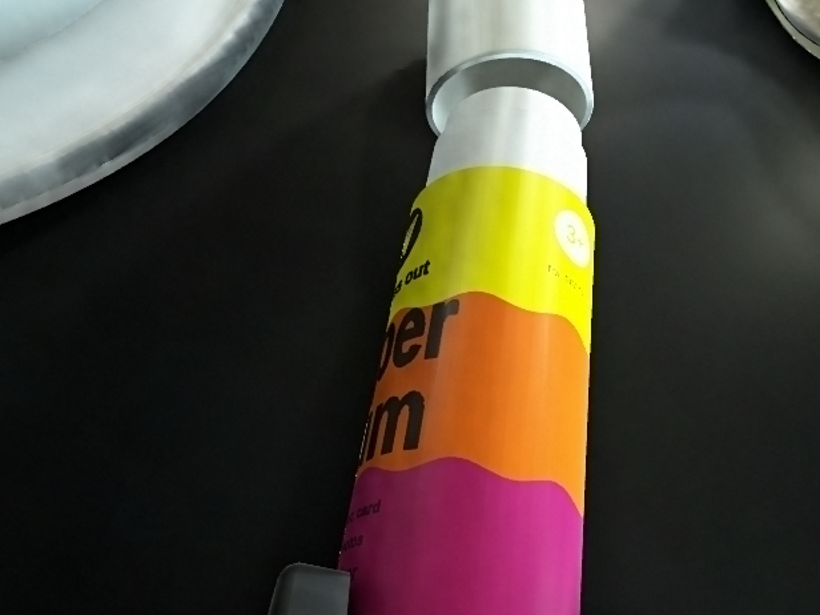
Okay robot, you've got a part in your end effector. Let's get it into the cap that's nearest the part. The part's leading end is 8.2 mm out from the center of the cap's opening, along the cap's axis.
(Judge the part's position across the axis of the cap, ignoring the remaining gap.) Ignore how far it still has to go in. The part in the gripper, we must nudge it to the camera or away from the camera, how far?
Away from the camera, 3.0 mm.
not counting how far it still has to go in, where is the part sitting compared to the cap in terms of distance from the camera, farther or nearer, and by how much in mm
nearer, 3.0 mm
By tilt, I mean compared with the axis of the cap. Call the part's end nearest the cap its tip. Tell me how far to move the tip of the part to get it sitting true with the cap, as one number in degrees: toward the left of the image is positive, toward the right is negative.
6.5°
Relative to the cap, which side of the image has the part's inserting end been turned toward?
Right
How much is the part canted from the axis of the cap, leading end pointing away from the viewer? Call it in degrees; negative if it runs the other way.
+9.2
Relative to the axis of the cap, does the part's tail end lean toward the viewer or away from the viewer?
Toward
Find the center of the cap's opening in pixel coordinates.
[509, 112]
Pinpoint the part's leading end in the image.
[512, 139]
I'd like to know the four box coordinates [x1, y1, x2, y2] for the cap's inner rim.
[432, 57, 586, 157]
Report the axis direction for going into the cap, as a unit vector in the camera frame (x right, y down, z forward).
[0.00, -0.91, 0.41]
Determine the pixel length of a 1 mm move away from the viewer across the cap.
3.5
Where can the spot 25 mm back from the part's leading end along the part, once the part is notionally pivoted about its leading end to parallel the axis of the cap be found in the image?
[517, 266]
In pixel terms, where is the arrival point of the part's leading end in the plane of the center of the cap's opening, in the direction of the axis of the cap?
[511, 101]
